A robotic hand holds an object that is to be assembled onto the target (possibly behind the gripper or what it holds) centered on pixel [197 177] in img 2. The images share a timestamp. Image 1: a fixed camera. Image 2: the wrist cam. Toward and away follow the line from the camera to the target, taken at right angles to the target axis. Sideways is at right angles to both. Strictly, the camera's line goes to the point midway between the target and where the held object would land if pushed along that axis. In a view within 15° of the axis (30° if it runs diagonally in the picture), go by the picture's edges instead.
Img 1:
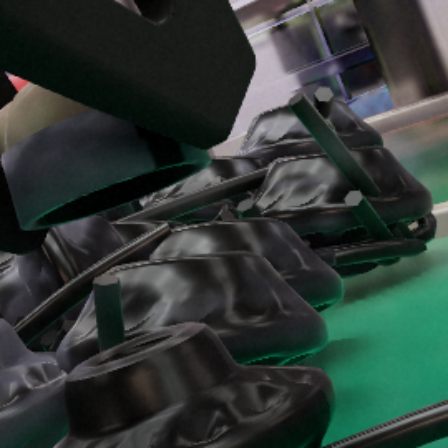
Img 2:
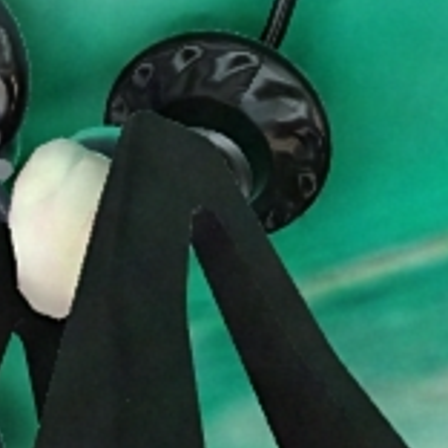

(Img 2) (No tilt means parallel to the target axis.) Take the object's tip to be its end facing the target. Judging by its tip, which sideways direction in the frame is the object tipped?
Right
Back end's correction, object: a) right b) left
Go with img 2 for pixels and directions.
a
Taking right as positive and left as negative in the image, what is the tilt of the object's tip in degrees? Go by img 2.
9°
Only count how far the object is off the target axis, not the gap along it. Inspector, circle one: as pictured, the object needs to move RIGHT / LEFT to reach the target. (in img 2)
Right
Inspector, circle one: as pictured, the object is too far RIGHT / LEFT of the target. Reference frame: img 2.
Left
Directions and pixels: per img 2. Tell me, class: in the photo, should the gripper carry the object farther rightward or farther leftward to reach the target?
It should carry it farther rightward.
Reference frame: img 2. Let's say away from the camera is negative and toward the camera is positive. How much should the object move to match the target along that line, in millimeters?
-1.7 mm
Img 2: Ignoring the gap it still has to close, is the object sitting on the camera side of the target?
Yes
